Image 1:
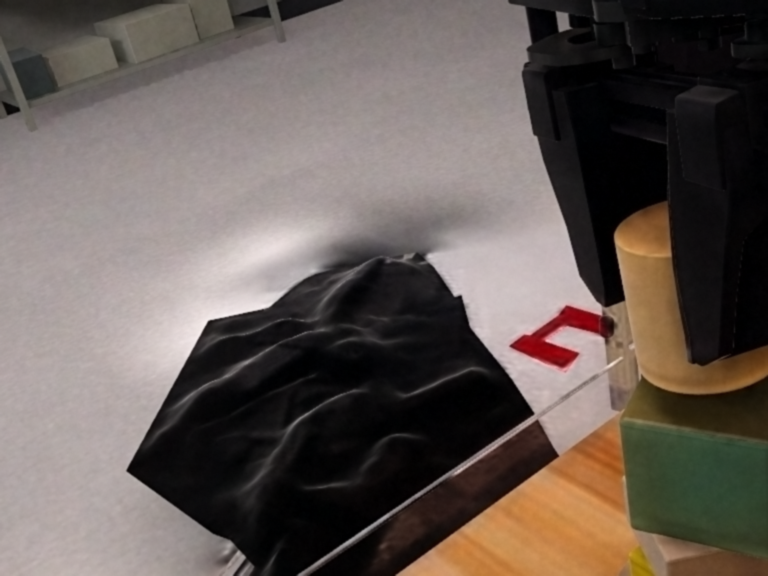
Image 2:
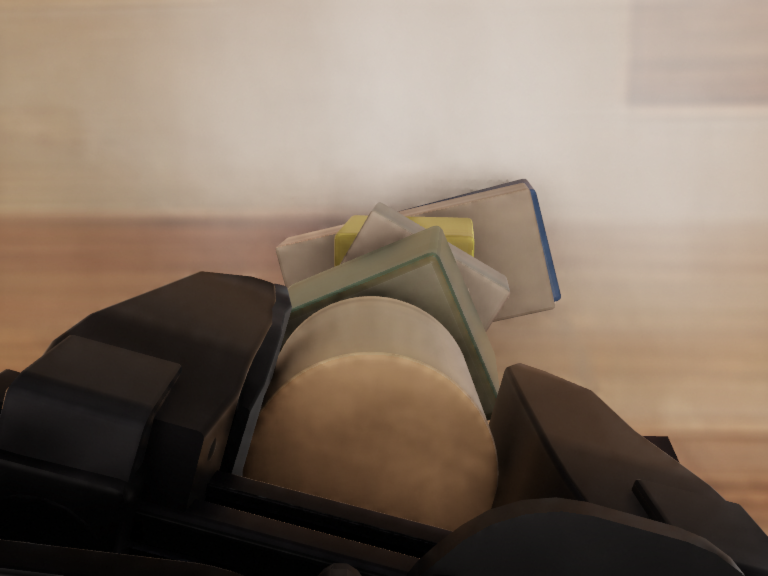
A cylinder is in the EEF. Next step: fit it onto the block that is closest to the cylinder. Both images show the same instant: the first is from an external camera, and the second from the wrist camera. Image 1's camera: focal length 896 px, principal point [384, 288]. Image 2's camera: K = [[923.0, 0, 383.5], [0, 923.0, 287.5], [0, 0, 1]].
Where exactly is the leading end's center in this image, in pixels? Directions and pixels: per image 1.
[708, 357]

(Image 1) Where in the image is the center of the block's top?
[707, 392]

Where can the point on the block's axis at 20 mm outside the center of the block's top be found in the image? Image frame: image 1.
[703, 310]

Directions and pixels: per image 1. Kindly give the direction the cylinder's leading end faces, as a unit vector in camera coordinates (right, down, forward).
[0.27, 0.88, 0.38]

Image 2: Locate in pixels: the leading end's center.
[371, 392]

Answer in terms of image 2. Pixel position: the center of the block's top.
[377, 371]

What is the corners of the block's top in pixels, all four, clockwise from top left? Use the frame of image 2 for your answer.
[249, 327], [436, 250], [506, 416], [323, 485]

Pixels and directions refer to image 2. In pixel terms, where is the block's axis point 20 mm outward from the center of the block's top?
[364, 417]

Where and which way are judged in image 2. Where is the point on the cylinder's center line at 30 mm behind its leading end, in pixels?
[370, 476]

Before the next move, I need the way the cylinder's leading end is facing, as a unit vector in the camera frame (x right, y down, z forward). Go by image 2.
[-0.01, -0.19, 0.98]

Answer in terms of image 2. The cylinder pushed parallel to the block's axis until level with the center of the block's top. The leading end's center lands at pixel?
[376, 374]

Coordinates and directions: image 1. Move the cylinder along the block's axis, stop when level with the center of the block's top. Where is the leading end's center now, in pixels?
[709, 392]

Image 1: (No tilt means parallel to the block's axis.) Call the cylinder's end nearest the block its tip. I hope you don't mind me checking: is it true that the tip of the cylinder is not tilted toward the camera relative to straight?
No

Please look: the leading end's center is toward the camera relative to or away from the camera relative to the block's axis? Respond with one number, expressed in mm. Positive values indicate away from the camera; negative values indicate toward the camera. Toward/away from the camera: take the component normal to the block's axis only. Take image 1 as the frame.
0

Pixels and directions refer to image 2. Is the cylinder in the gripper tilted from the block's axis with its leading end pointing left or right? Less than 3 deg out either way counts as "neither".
Left

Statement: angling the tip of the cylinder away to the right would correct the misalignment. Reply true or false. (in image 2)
true
